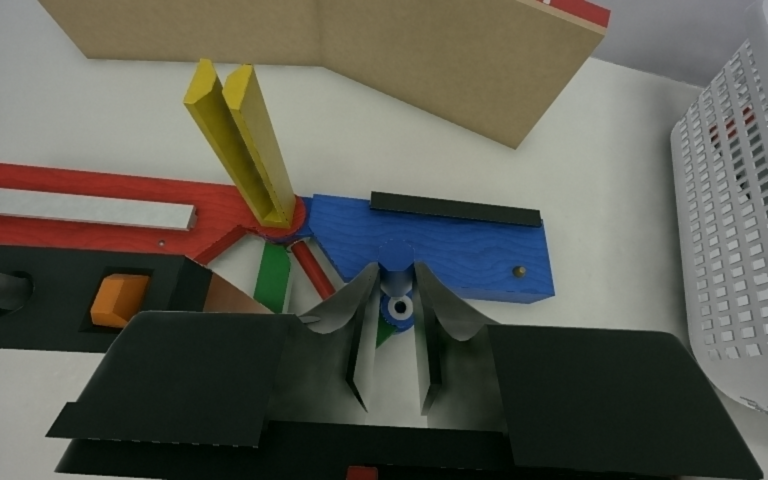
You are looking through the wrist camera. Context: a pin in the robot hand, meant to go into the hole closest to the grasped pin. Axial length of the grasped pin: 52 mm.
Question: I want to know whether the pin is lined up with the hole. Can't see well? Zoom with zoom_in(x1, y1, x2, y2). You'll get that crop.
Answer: zoom_in(350, 240, 450, 340)
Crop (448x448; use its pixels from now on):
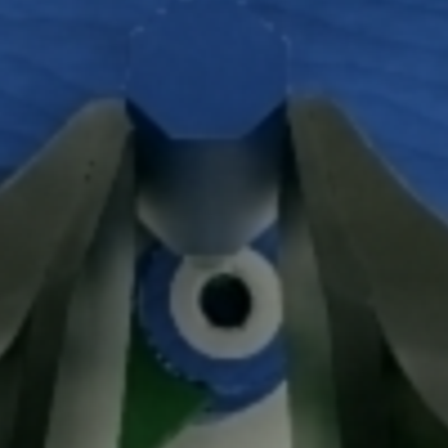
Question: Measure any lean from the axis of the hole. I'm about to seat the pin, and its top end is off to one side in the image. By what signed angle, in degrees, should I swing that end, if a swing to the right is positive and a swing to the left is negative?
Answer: 8°
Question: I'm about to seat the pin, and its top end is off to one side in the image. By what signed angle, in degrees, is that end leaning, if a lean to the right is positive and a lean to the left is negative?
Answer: -8°
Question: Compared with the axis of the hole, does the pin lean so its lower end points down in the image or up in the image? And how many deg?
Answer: down, 10 deg
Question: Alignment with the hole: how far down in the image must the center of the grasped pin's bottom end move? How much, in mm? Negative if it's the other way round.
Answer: 2.7
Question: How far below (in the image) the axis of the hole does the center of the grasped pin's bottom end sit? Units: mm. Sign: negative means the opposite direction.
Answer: -2.7
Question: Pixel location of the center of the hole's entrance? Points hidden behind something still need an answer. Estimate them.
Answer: [227, 300]
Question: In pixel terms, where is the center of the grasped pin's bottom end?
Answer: [206, 263]
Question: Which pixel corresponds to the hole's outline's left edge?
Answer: [196, 299]
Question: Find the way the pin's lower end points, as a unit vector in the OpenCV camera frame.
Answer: [0.03, 0.54, 0.84]
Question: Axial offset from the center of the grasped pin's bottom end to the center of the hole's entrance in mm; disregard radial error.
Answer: Hard to tell when looking along the axis: about 0 to 18 mm. A side view would settle it.
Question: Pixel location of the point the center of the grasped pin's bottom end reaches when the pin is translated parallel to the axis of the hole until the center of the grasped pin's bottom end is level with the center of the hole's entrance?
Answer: [194, 280]
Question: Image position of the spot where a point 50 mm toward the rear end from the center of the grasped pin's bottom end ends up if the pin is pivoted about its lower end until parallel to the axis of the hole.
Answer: [283, 161]
